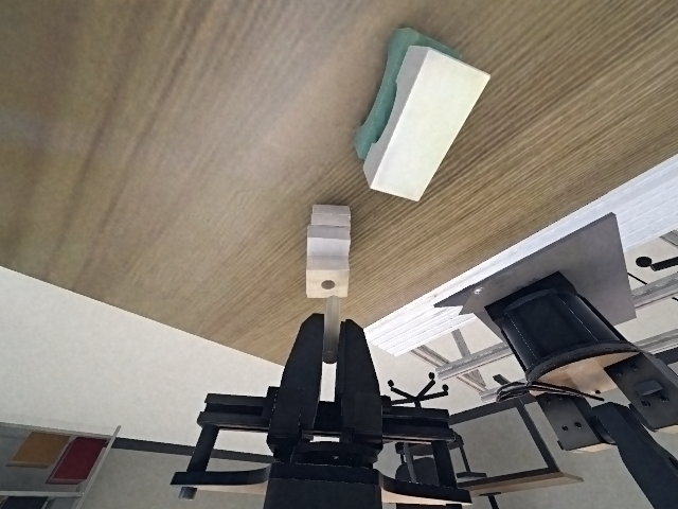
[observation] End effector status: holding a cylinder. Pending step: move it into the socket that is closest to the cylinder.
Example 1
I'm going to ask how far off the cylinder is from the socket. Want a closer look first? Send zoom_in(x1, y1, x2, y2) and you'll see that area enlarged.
zoom_in(250, 270, 360, 380)
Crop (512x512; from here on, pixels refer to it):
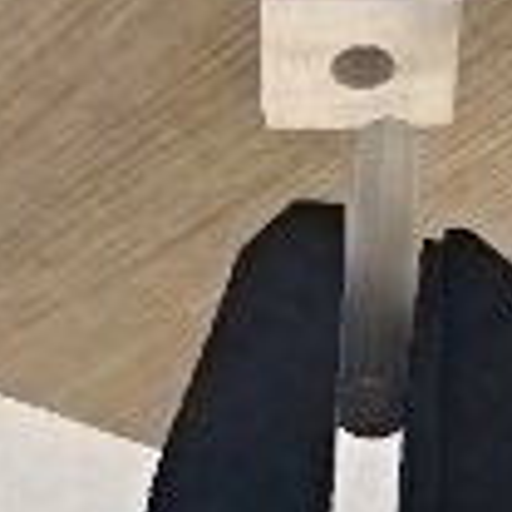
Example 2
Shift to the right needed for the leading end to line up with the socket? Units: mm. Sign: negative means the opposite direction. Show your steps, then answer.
Leading end at (389, 141), socket at (363, 68)
Gap along the axis ≈ 13.3 mm
Pushed straight in, it lands at (385, 71)
Its miss has a component of 22.1 px to the right
Scale that way ≈ 6.51 px/mm
Offset = 22.1 / 6.51 = 3.4 mm
=> -3.4
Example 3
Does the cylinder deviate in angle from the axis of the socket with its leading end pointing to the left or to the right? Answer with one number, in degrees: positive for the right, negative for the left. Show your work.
Leading end at (389, 141)
30 mm back along its center line: (380, 286)
If it were straight, that would be at (400, 334)
The difference has a component of 18.4 px to the left
At about 8.09 px/mm, that's 18.4 / 8.09 = 2.3 mm
Its tail end leans asin(2.3 / 30) = 4° that way, so its leading end points to the right
=> 4
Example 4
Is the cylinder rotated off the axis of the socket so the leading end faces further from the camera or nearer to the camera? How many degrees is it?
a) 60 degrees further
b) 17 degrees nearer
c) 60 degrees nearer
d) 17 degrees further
d
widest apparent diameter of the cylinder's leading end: 60 px
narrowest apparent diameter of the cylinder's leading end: 50 px
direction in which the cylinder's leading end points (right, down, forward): [0.02, -0.41, 0.91]
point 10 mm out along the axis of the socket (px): (365, 120)
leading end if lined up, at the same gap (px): (366, 138)
